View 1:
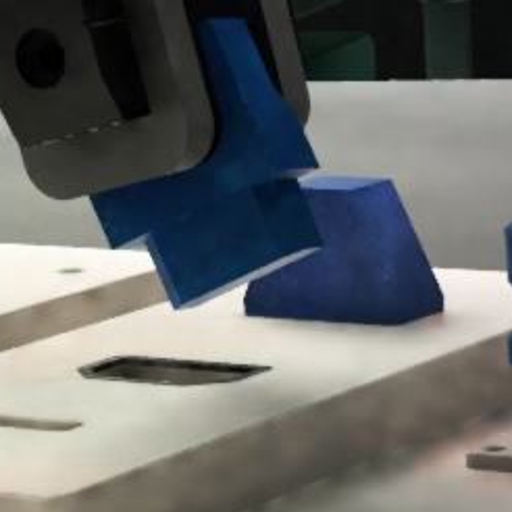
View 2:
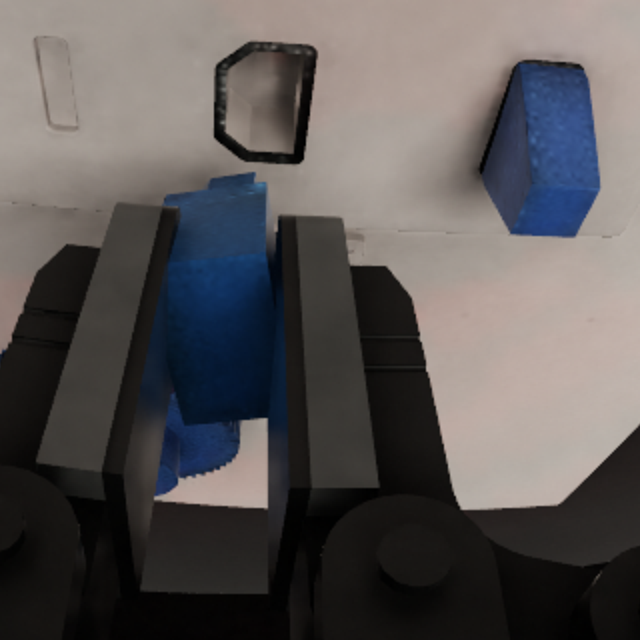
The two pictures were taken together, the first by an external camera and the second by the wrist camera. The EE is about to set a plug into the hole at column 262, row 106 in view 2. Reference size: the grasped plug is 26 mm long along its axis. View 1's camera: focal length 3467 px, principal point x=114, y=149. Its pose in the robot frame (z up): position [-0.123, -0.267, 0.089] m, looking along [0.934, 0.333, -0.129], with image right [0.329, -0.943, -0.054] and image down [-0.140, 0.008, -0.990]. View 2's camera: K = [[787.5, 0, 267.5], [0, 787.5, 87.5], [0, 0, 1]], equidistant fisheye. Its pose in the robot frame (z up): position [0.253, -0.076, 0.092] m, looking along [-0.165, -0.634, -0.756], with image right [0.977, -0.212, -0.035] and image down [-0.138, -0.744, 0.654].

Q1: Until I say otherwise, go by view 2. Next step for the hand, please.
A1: Swing the plug's back end 24.9° away from the camera, pivoting on its leading end. Move the plug 3 mm right and 13 mm toward the camera. Then guide it straight in.
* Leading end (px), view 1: x=245, y=280
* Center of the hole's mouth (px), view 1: x=165, y=371
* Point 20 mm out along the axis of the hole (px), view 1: x=156, y=193
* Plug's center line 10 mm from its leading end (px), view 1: x=208, y=195
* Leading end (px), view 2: x=234, y=233
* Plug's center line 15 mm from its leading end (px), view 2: x=228, y=290
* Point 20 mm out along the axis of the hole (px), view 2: x=255, y=223
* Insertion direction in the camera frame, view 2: [0.04, -0.65, 0.76]
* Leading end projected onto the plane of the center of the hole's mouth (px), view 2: x=239, y=171
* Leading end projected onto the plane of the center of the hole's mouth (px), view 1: x=250, y=383
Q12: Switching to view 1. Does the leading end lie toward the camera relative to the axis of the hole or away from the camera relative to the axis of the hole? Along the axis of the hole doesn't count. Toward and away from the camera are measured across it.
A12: Toward
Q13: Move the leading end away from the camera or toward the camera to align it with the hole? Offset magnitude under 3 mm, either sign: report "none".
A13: Away
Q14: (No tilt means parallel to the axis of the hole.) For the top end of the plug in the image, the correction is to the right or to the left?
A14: right
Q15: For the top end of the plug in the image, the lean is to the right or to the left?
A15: left
